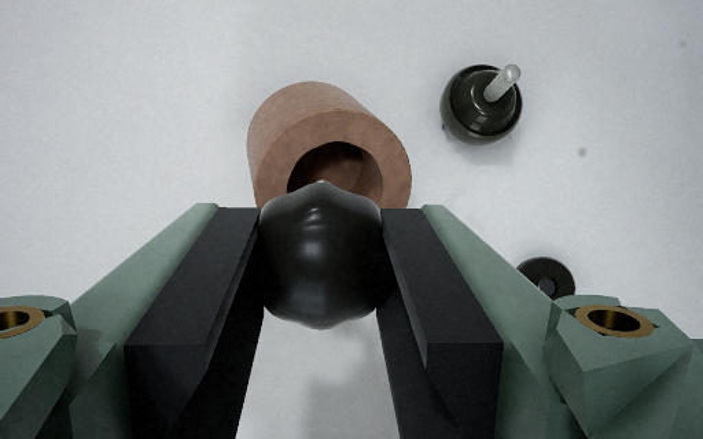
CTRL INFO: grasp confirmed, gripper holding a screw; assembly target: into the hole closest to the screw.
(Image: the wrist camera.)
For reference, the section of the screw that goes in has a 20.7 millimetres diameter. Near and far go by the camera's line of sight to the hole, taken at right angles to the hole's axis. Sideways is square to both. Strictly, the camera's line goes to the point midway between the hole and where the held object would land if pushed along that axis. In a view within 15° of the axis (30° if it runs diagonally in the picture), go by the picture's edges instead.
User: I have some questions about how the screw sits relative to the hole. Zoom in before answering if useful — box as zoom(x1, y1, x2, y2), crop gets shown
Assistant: zoom(170, 40, 460, 330)
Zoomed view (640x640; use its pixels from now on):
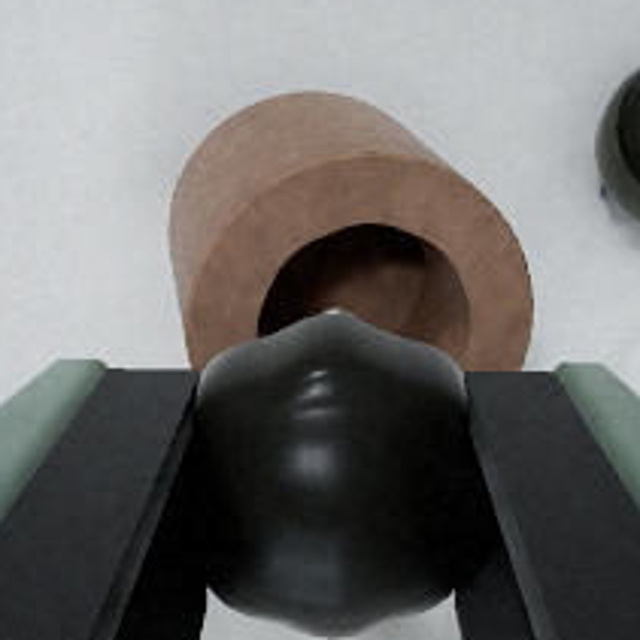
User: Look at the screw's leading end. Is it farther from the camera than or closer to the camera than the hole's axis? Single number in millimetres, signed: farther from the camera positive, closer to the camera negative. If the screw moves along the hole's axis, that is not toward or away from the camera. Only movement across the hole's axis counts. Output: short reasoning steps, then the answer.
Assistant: Leading end at x=335, y=334, hole at x=365, y=329
Gap along the axis ≈ 6.6 mm
Pushed straight in, it lands at x=325, y=313
Its miss has a component of 33.4 px closer to the camera
Scale that way ≈ 8.63 px/mm
Offset = 33.4 / 8.63 = 3.9 mm
Answer: -3.9
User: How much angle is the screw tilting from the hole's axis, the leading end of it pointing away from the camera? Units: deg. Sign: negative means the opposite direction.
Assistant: 0
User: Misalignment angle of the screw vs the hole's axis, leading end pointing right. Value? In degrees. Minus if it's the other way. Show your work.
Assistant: Leading end at x=335, y=334
30 mm back along its center line: x=332, y=494
If it were straight, that would be at x=399, y=461
The difference has a component of 75.0 px left
At about 12.47 px/mm, that's 75.0 / 12.47 = 6.0 mm
Its tail end leans asin(6.0 / 30) = 12° that way, so its leading end points right
Answer: 12
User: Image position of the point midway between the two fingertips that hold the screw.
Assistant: x=332, y=498
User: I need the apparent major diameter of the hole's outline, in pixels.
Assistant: 217
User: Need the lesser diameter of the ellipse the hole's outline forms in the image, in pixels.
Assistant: 197
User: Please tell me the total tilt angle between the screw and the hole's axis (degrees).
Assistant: 12
